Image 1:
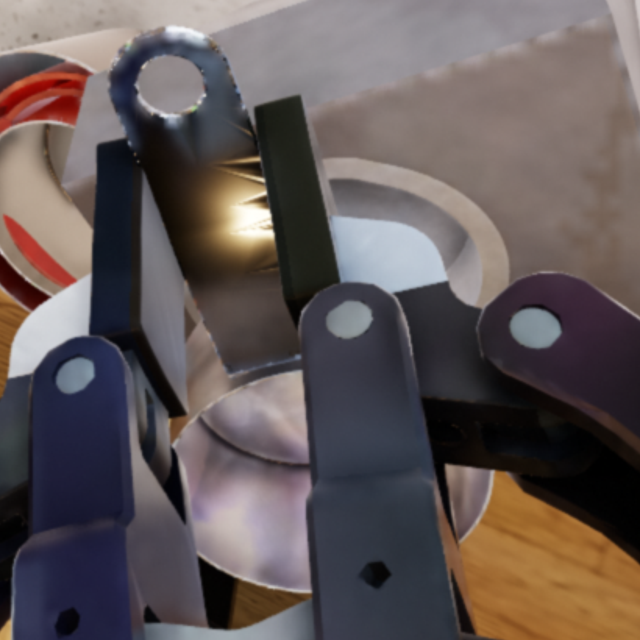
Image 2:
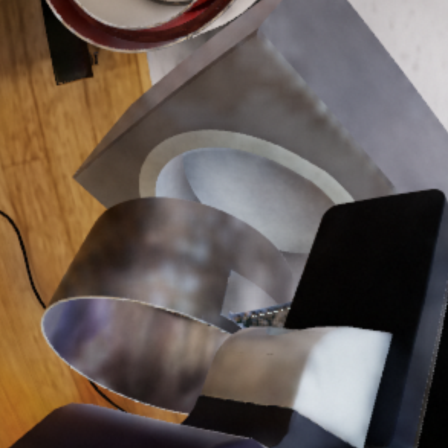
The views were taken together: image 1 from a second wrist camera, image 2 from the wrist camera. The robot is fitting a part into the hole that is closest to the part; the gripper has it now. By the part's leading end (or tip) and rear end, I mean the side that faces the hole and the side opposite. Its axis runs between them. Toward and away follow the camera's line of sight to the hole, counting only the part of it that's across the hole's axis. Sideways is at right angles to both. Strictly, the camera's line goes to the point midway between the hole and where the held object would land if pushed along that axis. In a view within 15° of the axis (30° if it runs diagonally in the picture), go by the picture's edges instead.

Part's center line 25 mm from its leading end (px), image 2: (163, 358)
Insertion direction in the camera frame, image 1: [0.11, -0.62, 0.78]
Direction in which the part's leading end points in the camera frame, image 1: [0.05, -0.49, 0.87]

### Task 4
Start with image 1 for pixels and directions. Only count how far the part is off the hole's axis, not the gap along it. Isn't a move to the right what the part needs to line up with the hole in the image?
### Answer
Yes

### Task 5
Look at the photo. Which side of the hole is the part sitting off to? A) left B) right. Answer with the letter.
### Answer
A
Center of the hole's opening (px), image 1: (338, 281)

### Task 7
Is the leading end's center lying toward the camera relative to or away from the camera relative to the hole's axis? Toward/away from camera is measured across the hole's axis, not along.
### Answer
Away

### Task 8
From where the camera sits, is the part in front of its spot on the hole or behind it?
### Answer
behind
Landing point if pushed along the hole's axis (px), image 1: (309, 305)
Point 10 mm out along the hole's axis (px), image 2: (236, 259)
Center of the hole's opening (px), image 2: (251, 230)

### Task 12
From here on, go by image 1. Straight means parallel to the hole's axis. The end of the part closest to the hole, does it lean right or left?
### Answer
It leans left.
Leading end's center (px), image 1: (310, 374)

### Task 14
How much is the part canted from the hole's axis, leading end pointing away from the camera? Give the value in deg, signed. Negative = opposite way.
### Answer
8.3

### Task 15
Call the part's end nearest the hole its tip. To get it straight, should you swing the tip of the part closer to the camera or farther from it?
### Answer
closer
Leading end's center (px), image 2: (190, 266)
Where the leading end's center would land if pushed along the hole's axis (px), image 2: (218, 215)
